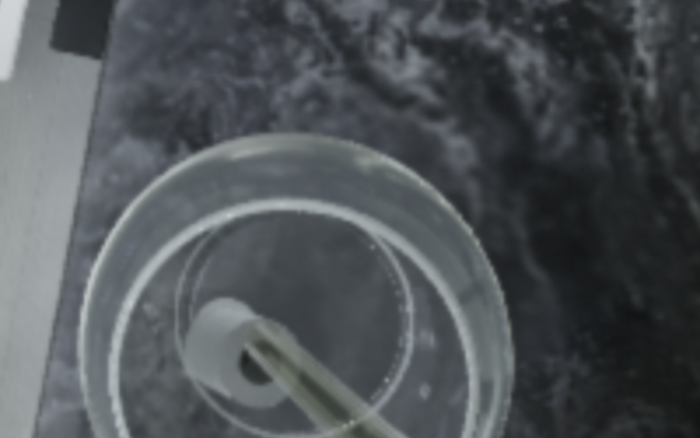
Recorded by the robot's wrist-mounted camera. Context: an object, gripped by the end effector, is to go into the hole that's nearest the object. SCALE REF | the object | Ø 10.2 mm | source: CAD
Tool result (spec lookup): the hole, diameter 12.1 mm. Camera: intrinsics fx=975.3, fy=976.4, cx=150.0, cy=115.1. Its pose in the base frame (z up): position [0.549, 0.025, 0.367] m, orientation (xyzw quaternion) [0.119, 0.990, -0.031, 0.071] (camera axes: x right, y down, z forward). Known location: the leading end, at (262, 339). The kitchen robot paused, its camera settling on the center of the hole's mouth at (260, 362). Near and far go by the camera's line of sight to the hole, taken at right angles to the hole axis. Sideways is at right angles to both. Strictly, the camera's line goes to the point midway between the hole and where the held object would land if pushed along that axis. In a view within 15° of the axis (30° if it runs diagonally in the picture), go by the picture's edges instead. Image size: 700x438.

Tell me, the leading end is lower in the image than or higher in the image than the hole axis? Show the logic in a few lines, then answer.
Leading end at (262, 339), hole at (260, 362)
Gap along the axis ≈ 8.9 mm
Pushed straight in, it lands at (252, 336)
Its miss has a component of 22.4 px toward the top of the picture
Scale that way ≈ 3.65 px/mm
Offset = 22.4 / 3.65 = 6.1 mm
So: Higher
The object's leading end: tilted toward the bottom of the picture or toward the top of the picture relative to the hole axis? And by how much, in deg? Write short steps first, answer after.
Leading end at (262, 339)
50 mm back along its center line: (324, 398)
If it were straight, that would be at (334, 361)
The difference has a component of 38.3 px toward the bottom of the picture
At about 4.63 px/mm, that's 38.3 / 4.63 = 8.3 mm
Its rear end leans asin(8.3 / 50) = 10° that way, so its leading end points toward the top of the picture
So: 10° up
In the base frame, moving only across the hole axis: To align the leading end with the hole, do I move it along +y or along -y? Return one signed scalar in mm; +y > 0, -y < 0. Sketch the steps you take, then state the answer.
Move toward the bottom of the picture ≈ 6.1 mm, along [0.50, 0.84, 0.19]
Move to the far side ≈ 4.3 mm, along [-0.79, 0.54, -0.30]
y: 6.1 × 0.84 + 4.3 × 0.54 = 7.4 mm
So: 7.4
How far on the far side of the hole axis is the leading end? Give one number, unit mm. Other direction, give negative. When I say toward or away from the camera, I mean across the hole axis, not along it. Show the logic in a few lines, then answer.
Leading end at (262, 339), hole at (260, 362)
Gap along the axis ≈ 8.9 mm
Pushed straight in, it lands at (252, 336)
Its miss has a component of 14.7 px to the near side
Scale that way ≈ 3.44 px/mm
Offset = 14.7 / 3.44 = 4.3 mm
So: -4.3
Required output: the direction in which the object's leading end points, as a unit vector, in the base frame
[0.27, -0.14, -0.95]
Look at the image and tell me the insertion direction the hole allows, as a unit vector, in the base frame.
[0.35, 0.00, -0.94]
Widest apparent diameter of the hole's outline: 45 px
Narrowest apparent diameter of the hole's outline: 41 px
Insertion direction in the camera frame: [-0.20, 0.13, 0.97]
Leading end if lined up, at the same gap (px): (270, 366)
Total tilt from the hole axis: 10°
